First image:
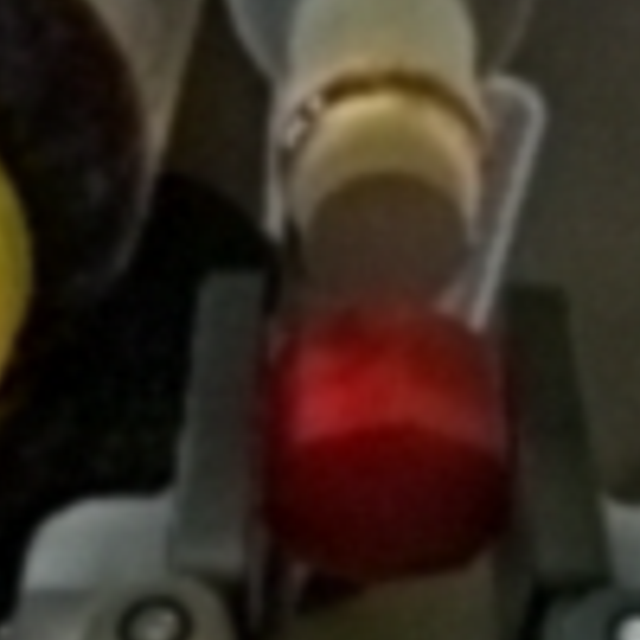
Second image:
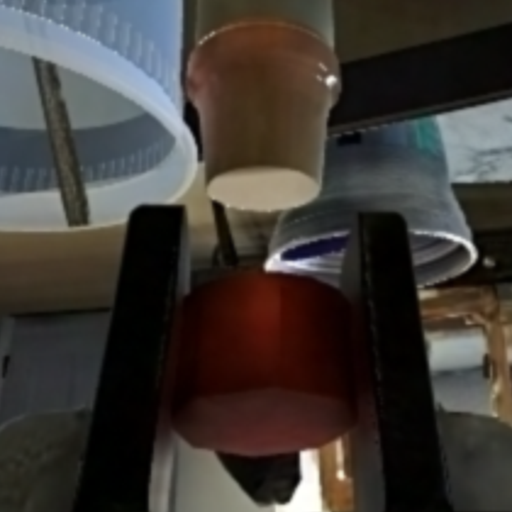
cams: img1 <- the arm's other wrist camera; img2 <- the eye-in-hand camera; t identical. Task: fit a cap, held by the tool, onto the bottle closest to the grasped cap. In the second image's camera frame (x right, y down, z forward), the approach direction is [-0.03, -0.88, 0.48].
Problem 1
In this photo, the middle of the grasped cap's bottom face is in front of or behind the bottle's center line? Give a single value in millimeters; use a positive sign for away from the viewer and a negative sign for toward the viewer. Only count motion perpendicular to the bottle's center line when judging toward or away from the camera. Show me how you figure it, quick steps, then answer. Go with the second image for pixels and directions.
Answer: The second image: leading end at (264, 316), bottle at (263, 190)
The first image: leading end at (385, 391), bottle at (386, 245)
Let g be the gap along the axis, d the offset away from the second image's camera, and s the offset to the right in the second image
s ≈ 0.3 mm
In the second image it looks 17.3 mm out along the axis: 0.92 g + 0.39 d = 17.3
In the first image it looks 14.4 mm out along the axis: 0.5 g - 0.87 d - 0.04 s = 14.4
Solving: g = 20.8 mm, d = -4.6 mm
Answer: -4.6
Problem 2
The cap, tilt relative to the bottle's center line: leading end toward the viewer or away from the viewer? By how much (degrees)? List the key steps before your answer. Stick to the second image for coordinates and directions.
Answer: If it were straight, the cap would be seen about 77° from end-on
It's seen about 63° from end-on
Its back end leans 77 - 63 = 14° toward the viewer, so its leading end points away from the viewer
Answer: away, 14°
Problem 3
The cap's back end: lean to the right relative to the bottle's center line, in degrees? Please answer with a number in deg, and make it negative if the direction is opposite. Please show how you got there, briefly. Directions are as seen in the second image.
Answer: Leading end at (264, 316)
10 mm back along its center line: (263, 388)
If it were straight, that would be at (263, 393)
The difference has a component of 0.0 px to the left
At about 7.71 px/mm, that's 0.0 / 7.71 = 0.0 mm
Its back end leans asin(0.0 / 10) = 0° that way
Answer: 0
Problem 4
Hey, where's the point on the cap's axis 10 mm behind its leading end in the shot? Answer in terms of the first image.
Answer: (386, 471)
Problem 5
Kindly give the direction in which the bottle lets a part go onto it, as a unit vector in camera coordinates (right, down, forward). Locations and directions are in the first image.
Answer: [0.01, -0.53, 0.85]
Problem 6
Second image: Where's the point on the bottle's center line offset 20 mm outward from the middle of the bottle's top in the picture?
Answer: (262, 318)
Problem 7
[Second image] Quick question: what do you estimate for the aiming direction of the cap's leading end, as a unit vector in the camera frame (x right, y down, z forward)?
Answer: [-0.04, -0.74, 0.67]
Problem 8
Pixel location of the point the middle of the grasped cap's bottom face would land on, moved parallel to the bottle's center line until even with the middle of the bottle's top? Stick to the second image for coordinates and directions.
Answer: (265, 178)
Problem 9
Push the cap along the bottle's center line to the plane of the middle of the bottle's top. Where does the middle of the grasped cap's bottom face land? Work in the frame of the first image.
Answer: (382, 282)
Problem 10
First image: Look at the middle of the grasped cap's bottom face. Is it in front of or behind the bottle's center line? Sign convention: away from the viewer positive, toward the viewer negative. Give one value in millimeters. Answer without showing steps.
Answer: +4.7
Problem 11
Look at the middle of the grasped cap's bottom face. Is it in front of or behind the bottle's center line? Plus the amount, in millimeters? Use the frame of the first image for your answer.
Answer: behind, 4.7 mm
